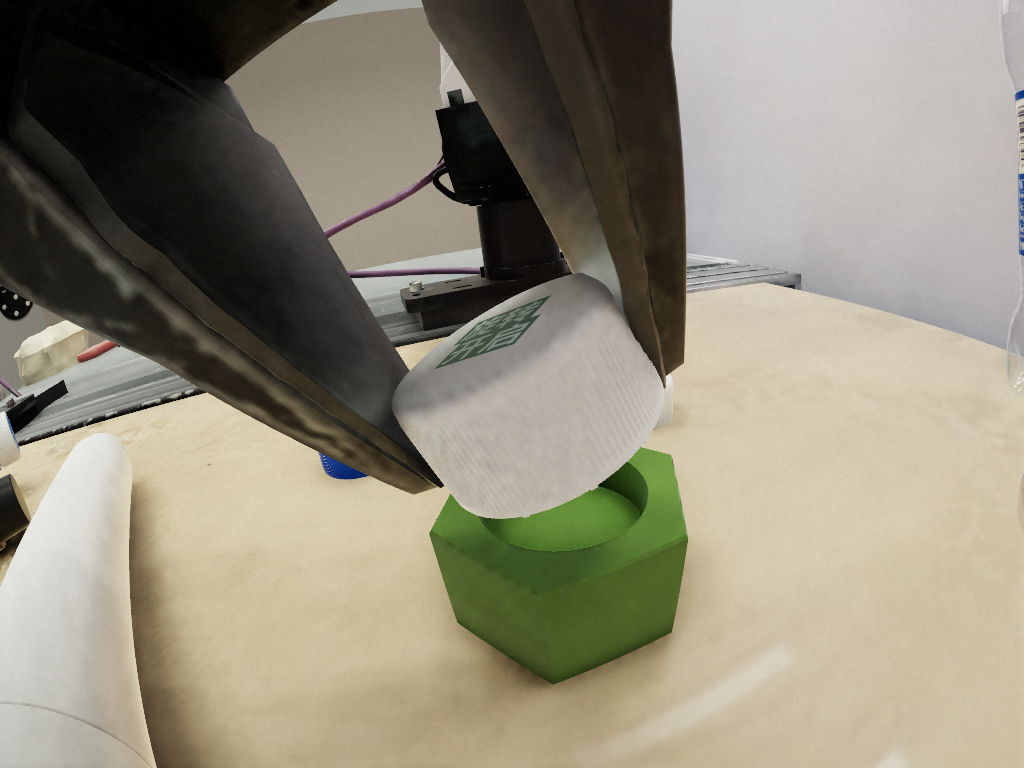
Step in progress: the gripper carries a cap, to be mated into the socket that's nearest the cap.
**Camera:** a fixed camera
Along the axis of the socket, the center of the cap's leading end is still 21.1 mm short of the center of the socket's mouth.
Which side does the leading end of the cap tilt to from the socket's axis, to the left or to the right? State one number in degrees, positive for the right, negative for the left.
23
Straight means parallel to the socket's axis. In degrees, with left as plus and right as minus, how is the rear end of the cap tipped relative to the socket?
+23°
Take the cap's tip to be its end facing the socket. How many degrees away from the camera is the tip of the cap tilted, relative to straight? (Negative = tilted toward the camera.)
3°
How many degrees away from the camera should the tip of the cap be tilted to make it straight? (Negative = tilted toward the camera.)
-3°
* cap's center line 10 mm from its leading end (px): (515, 368)
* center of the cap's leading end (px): (553, 431)
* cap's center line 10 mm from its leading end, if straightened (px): (546, 357)
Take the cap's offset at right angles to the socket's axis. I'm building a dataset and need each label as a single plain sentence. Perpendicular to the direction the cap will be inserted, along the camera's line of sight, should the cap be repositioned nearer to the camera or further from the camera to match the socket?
It should be repositioned further from the camera.
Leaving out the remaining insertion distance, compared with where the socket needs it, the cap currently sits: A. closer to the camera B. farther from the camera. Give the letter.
A
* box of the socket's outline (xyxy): [475, 448, 648, 551]
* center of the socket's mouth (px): (561, 492)
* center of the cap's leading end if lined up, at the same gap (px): (552, 385)
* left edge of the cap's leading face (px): (455, 475)
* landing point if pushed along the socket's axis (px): (563, 551)
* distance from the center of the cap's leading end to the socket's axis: 15.8 mm
